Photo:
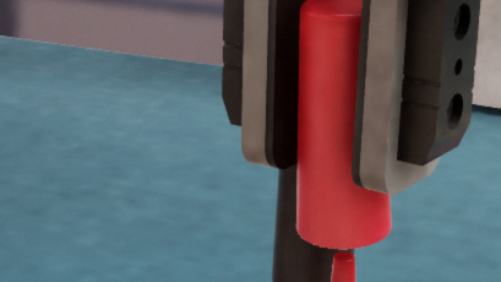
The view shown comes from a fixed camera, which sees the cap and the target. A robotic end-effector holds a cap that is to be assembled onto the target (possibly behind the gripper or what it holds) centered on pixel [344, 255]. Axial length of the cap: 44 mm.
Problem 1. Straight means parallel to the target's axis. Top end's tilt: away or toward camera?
toward
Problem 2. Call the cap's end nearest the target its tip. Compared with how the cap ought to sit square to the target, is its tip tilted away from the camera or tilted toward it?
Away from the camera
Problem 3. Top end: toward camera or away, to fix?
away
